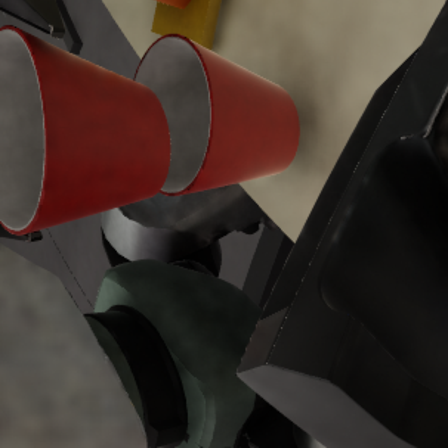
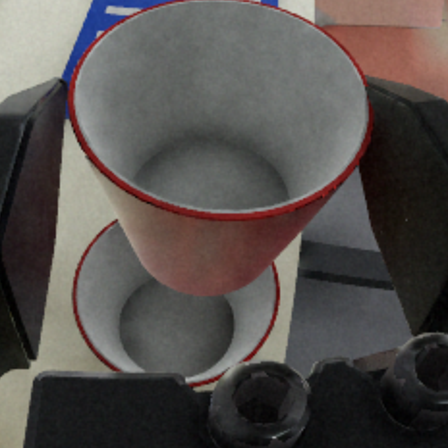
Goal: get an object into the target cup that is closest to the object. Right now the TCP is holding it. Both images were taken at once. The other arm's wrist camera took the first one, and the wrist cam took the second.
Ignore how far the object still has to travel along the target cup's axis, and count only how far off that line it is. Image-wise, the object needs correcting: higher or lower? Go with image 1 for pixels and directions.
Higher
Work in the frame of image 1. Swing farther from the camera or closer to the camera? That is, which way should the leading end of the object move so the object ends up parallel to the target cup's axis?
closer
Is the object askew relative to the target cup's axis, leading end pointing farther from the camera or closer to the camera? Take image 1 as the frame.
farther
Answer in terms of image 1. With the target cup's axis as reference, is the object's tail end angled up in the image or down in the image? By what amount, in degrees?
down, 3°
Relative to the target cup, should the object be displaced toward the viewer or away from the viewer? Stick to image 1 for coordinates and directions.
Away from the viewer
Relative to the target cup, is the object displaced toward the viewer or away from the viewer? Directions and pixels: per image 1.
Toward the viewer
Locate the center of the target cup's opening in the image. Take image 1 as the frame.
[167, 114]
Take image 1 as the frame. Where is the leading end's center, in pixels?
[139, 140]
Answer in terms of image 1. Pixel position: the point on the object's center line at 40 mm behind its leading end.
[34, 132]
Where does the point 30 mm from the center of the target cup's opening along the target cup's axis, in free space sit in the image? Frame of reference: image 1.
[94, 100]
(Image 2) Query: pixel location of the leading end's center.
[205, 231]
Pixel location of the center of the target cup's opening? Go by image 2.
[175, 289]
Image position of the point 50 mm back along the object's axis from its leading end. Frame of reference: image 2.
[223, 86]
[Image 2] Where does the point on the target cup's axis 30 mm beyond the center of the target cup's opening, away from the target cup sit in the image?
[174, 244]
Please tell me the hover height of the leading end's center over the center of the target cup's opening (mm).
15.7 mm
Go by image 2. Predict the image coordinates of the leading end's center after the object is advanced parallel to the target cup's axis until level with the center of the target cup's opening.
[203, 255]
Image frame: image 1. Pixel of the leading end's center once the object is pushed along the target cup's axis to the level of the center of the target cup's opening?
[177, 145]
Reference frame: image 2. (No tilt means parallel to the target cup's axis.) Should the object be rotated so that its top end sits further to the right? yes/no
no
